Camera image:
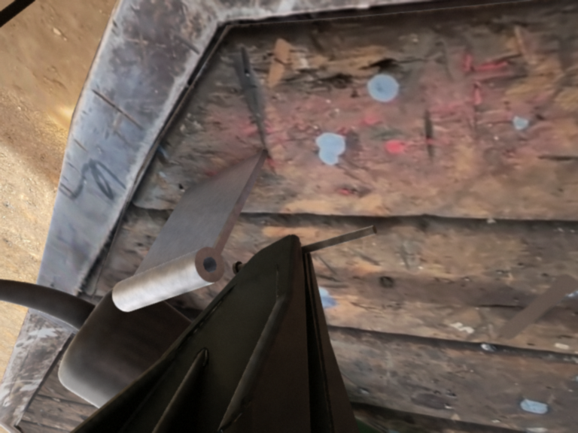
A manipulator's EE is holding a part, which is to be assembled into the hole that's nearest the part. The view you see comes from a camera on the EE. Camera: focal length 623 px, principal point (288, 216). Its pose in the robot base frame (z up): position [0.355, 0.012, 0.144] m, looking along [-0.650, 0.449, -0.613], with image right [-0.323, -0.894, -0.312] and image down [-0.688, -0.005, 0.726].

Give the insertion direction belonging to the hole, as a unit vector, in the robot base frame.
[-0.41, 0.91, 0.00]
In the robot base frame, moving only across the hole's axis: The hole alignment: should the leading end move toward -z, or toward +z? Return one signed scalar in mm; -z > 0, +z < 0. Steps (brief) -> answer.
Move toward the bottom of the picture ≈ -3.7 mm, along [-0.73, -0.33, 0.60]
Move further from the camera ≈ 5.1 mm, along [-0.55, -0.25, -0.80]
z: -3.7 × 0.6 + 5.1 × -0.8 = -6.3 mm
So: 6.3
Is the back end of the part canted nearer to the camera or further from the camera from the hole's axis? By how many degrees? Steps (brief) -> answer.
Leading end at (237, 269)
30 mm back along its center line: (332, 241)
If it were straight, that would be at (317, 241)
The difference has a component of 14.7 px further from the camera
At about 2.73 px/mm, that's 14.7 / 2.73 = 5.4 mm
Its back end leans asin(5.4 / 30) = 10° that way, so its leading end points nearer to the camera
So: further, 10 deg
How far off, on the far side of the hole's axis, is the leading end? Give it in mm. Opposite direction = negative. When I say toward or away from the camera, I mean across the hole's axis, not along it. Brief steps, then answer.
Leading end at (237, 269), hole at (209, 264)
Gap along the axis ≈ 16.2 mm
Pushed straight in, it lands at (201, 281)
Its miss has a component of 14.0 px nearer to the camera
Scale that way ≈ 2.76 px/mm
Offset = 14.0 / 2.76 = 5.1 mm
So: -5.1
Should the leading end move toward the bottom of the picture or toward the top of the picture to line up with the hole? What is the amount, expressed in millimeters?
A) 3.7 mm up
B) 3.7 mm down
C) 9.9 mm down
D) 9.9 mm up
A
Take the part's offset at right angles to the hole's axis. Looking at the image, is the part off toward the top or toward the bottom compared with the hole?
It's off toward the bottom of the image.
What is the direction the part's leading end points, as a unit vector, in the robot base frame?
[-0.27, 0.96, 0.12]
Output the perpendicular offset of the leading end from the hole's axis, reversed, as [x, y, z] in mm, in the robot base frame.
[0.0, 0.0, -6.3]
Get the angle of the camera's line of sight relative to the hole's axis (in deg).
39 deg
